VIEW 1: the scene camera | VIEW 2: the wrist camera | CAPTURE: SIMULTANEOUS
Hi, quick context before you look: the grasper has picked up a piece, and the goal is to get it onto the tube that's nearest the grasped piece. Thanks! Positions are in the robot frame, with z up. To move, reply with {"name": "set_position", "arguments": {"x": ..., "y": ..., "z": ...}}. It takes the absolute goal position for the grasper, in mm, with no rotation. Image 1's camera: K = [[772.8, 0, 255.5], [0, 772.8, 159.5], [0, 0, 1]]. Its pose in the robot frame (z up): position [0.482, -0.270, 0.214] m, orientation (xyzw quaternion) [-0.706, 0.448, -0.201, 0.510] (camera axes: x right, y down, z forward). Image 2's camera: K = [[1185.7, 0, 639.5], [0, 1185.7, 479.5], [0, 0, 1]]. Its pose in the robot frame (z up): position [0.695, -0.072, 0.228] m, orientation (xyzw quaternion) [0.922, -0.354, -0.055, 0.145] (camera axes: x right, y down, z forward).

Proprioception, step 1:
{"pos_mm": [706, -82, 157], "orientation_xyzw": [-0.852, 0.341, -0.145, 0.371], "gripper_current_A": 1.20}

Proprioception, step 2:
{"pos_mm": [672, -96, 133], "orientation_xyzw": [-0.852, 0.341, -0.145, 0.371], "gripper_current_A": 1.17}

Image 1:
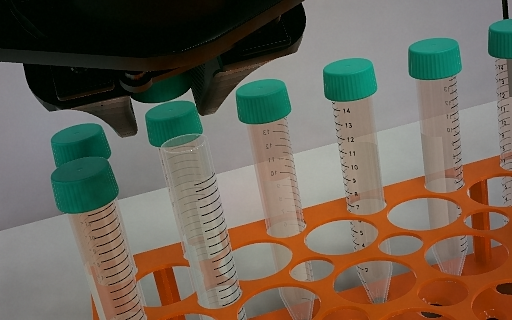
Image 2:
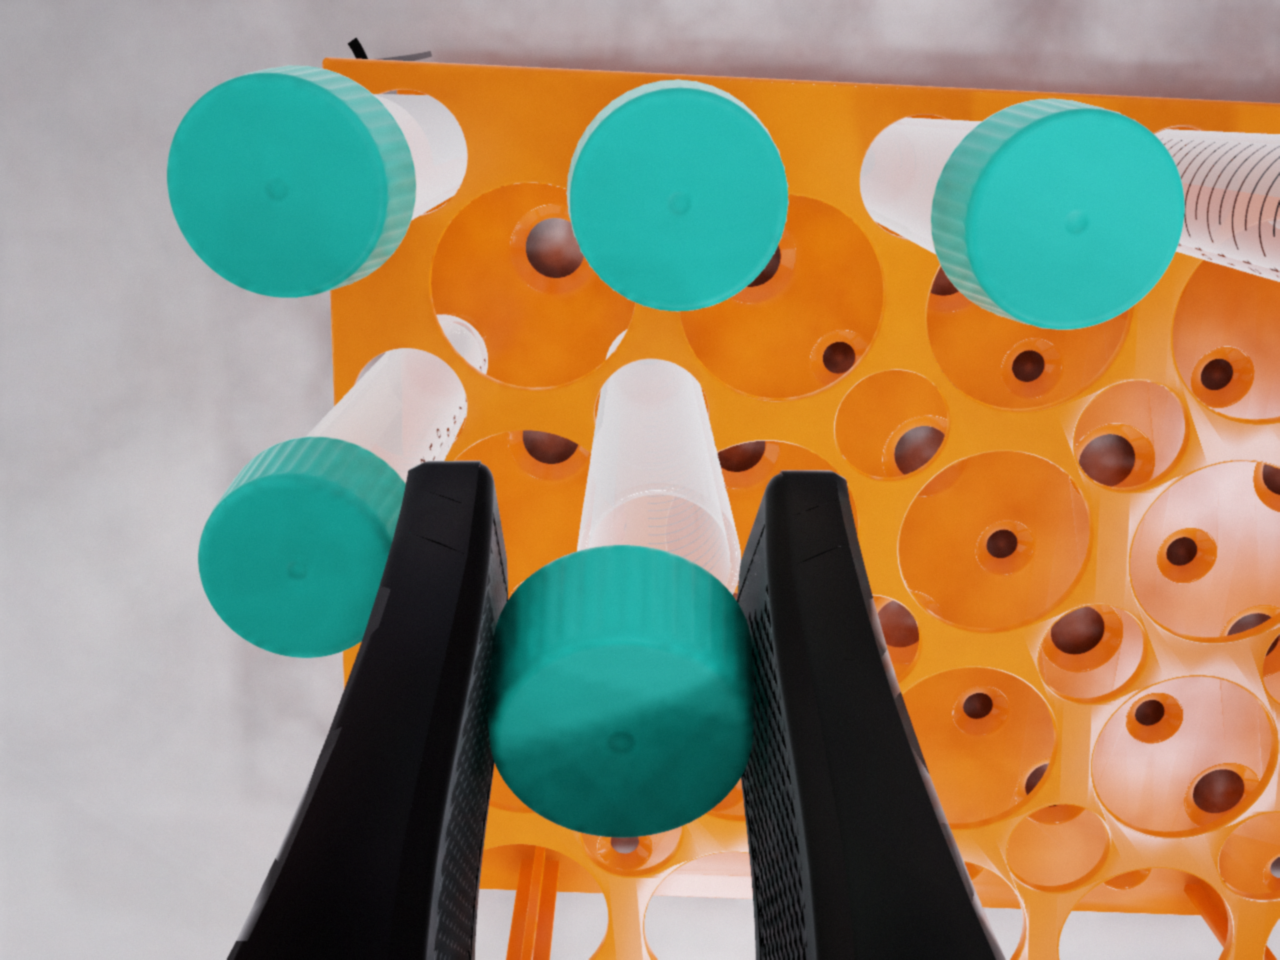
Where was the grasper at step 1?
[706, -82, 157]

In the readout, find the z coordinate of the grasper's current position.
133 mm

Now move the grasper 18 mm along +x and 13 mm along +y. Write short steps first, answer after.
Now at [672, -96, 133]
Move by [18, 13, 0]
x: 672 + 18 = 690
y: -96 + 13 = -83
z: 133 + 0 = 133
=> {"name": "set_position", "arguments": {"x": 690, "y": -83, "z": 133}}

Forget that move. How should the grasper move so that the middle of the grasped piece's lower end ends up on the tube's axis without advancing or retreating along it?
{"name": "set_position", "arguments": {"x": 674, "y": -99, "z": 133}}
